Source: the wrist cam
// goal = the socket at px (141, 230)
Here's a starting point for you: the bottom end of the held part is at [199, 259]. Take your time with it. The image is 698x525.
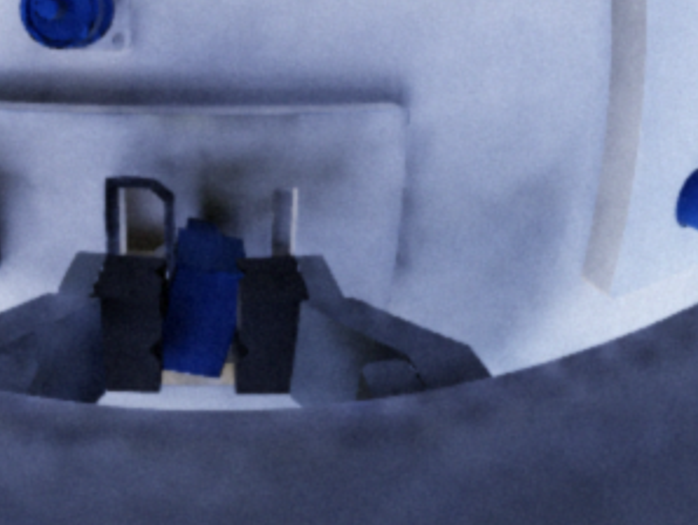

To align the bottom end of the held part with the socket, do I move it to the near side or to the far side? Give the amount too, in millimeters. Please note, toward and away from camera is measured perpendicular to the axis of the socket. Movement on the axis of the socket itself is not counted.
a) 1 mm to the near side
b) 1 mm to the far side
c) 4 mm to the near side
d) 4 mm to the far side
c

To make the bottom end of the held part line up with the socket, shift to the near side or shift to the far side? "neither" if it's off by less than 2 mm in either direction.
Near side

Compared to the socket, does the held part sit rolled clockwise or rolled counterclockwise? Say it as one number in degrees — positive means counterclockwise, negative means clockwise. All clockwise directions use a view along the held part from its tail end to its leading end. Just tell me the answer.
-11

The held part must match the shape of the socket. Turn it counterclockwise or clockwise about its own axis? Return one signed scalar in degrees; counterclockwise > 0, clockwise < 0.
11

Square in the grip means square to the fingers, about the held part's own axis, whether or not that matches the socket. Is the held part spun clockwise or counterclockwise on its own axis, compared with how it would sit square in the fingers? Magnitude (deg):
Clockwise, 11°

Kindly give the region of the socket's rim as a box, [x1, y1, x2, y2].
[118, 187, 165, 270]

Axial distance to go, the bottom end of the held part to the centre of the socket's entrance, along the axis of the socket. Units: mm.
2 mm

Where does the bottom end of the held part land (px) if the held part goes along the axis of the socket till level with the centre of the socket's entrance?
[199, 254]
